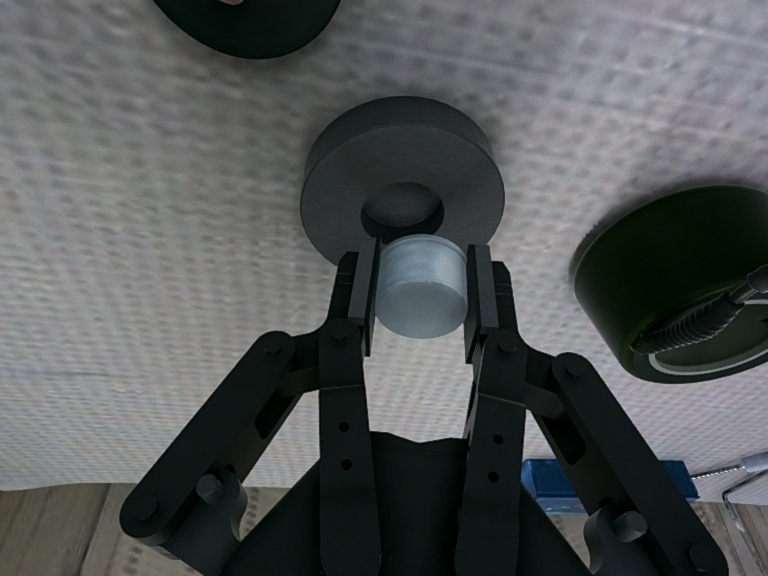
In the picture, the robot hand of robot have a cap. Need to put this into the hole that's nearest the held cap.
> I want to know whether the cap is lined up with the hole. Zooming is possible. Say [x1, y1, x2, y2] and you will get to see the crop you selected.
[310, 200, 510, 400]
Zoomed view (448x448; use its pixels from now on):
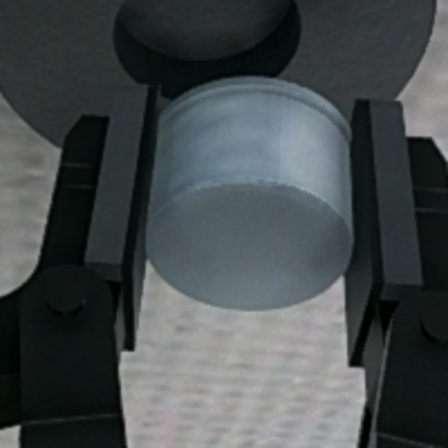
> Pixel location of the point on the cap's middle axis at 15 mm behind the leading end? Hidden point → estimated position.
(248, 220)
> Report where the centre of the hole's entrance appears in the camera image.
(207, 36)
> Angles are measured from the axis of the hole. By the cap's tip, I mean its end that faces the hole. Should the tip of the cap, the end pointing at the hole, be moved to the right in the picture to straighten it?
No
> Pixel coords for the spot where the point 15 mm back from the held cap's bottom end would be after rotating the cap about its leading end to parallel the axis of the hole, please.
(259, 222)
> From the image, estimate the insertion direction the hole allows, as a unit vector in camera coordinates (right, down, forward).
[-0.03, -0.76, 0.65]
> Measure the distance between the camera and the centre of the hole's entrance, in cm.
19.6 cm
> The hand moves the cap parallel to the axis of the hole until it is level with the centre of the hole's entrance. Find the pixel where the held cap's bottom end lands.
(237, 34)
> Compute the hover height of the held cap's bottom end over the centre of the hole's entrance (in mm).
30
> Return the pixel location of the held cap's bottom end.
(251, 152)
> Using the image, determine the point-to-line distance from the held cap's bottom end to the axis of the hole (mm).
6
